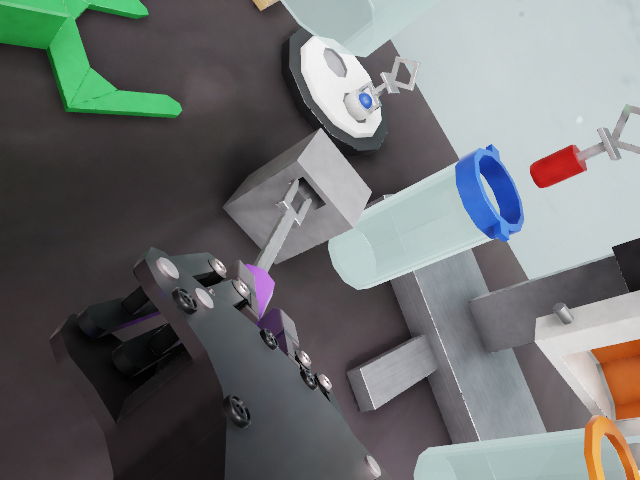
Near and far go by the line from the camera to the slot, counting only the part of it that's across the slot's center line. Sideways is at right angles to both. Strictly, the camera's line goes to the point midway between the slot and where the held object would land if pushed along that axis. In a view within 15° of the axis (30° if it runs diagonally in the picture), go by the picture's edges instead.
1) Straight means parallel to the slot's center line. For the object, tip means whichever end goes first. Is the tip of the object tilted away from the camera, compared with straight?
Yes
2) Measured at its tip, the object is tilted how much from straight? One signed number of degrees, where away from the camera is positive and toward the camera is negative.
+8°
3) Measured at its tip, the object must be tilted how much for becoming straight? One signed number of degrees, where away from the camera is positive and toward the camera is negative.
-8°
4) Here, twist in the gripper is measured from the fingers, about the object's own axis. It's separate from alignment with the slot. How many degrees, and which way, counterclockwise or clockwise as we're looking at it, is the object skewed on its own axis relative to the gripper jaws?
6 degrees clockwise
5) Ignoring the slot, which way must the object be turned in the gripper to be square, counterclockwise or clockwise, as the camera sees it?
It must be turned counterclockwise in the gripper.
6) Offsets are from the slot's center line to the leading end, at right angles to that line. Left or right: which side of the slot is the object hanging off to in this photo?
left
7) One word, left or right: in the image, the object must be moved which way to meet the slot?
right
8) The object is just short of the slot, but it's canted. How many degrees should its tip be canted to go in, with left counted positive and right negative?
-3°
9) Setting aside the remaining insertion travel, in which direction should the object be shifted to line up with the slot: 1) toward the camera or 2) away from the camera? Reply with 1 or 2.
2
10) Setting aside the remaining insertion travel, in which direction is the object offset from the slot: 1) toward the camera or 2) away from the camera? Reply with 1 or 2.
1
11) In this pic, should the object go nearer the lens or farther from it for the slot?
Farther
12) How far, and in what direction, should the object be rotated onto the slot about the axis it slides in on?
8 degrees counterclockwise
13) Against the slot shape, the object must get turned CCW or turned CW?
CCW
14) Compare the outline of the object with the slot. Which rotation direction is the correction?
Counterclockwise
